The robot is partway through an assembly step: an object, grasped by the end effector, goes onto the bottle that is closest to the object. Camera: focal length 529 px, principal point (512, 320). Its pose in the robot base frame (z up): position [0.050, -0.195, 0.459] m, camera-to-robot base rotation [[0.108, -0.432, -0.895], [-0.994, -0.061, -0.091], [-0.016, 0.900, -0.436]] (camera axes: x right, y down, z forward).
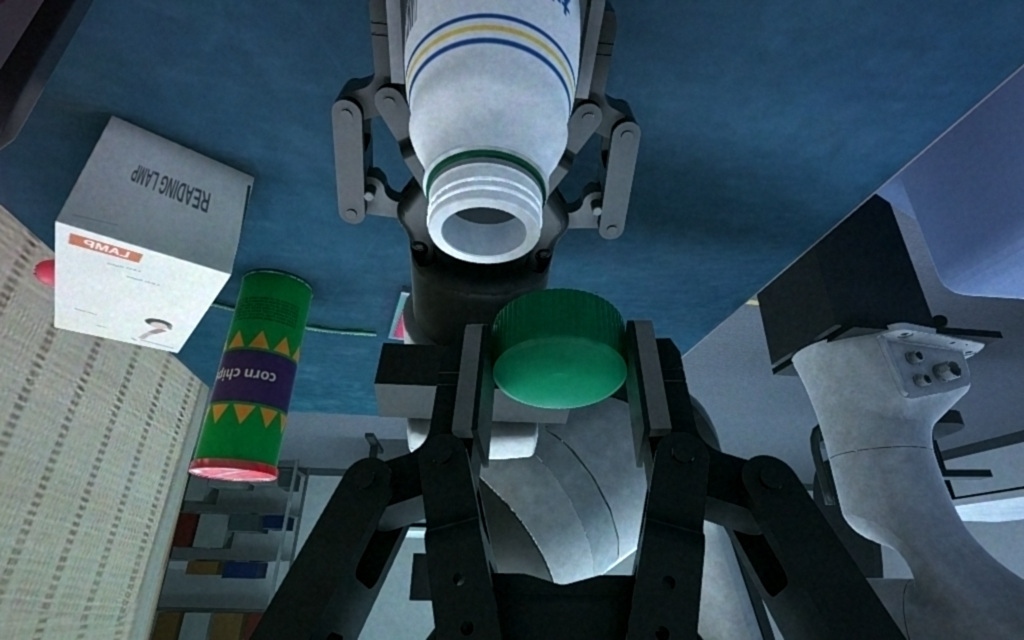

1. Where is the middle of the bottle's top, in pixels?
(484, 234)
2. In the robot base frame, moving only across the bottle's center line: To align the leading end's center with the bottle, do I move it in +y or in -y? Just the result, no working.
+y
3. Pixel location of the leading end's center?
(558, 332)
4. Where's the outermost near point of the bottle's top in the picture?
(480, 197)
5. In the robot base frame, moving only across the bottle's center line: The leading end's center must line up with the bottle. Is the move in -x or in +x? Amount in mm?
17 mm +x
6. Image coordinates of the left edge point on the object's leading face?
(492, 330)
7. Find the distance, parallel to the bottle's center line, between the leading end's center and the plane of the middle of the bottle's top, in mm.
23 mm
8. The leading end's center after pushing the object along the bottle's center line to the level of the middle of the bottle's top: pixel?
(556, 269)
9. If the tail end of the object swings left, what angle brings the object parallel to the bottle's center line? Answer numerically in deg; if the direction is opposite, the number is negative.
-0.8
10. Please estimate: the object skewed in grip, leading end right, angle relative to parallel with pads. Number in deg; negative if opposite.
-0.3
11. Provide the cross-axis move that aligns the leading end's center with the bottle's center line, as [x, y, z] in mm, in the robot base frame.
[17.5, 25.6, 0.0]
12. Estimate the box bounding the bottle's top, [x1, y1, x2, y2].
[427, 198, 540, 264]
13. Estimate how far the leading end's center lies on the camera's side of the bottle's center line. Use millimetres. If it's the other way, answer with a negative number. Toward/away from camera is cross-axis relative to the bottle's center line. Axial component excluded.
-20
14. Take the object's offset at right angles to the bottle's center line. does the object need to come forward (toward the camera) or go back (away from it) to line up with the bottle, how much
forward, 20 mm
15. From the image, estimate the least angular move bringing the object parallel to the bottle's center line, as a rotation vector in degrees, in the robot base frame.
[2, -13, 0]
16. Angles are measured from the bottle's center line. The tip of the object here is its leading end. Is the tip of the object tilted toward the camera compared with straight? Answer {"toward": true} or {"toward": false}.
{"toward": false}
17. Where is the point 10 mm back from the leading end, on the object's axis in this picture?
(558, 357)
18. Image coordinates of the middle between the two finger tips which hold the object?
(558, 353)
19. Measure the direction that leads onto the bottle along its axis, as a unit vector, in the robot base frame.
[0.00, 0.00, -1.00]
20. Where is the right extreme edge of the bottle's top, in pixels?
(541, 234)
